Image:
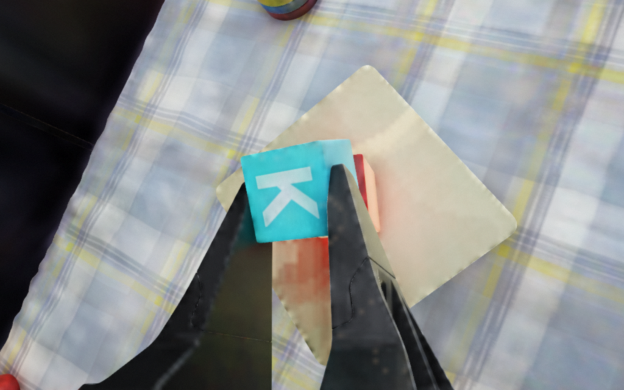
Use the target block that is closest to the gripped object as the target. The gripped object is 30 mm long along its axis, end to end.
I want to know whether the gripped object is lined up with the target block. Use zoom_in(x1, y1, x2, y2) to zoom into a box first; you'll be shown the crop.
zoom_in(250, 100, 420, 270)
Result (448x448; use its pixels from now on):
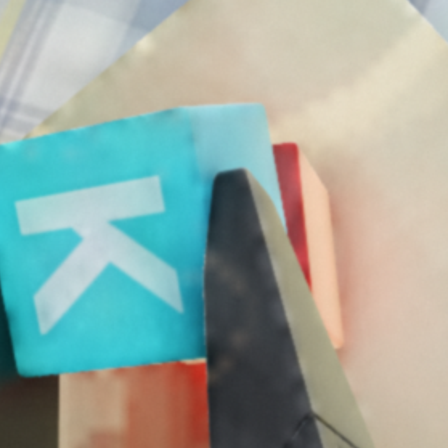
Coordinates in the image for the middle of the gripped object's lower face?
[189, 219]
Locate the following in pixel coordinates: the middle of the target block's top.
[212, 242]
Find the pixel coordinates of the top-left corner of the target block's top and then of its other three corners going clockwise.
[117, 168], [296, 137], [315, 324], [129, 346]
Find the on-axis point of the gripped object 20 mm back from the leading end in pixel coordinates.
[132, 238]
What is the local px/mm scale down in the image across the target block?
6.2
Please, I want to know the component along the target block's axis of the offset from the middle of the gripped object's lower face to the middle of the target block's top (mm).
13.9 mm
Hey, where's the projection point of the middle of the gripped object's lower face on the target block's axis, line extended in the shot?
[187, 221]
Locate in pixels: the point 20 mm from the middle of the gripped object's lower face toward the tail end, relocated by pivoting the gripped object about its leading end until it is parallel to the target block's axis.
[144, 183]
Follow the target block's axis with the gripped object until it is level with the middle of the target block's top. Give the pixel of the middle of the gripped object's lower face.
[214, 240]
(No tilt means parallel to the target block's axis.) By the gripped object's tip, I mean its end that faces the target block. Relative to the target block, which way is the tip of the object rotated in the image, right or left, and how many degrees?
Right, 6 degrees
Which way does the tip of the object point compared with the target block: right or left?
Right
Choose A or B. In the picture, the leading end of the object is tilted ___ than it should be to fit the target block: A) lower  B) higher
B
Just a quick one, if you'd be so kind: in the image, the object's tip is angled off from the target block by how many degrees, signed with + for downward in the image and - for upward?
-20°
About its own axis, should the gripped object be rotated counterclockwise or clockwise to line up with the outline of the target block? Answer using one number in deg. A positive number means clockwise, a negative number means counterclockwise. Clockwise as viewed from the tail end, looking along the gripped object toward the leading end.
0
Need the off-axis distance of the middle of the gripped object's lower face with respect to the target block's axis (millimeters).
0.4 mm
